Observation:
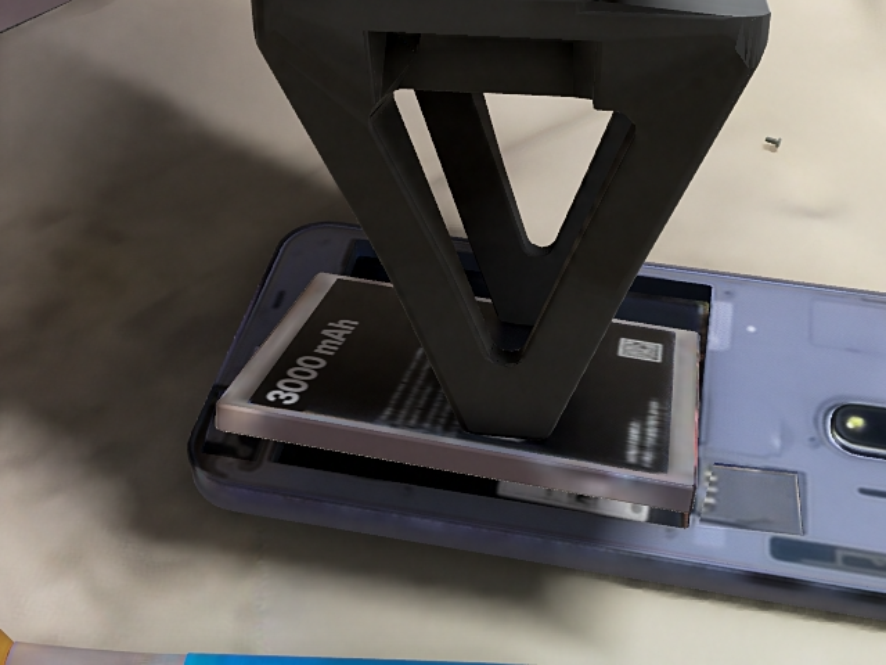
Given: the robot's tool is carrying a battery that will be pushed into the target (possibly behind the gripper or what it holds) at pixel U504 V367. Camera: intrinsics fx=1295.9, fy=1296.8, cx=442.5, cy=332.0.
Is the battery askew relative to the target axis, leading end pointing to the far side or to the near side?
Near side
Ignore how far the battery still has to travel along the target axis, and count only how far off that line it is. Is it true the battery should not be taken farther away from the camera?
No
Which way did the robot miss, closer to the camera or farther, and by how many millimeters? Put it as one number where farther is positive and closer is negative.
-20 mm
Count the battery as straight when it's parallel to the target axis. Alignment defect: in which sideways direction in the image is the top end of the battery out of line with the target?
Right
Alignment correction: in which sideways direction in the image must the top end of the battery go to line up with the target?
Left
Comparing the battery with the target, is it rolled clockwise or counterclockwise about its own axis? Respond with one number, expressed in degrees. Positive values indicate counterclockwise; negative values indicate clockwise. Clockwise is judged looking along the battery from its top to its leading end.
+0.5
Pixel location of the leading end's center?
(477, 388)
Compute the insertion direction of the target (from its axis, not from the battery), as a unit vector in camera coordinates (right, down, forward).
[0.01, 0.71, 0.71]
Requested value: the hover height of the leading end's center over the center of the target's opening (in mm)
15 mm
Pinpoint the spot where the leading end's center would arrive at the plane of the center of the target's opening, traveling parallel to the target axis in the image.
(477, 441)
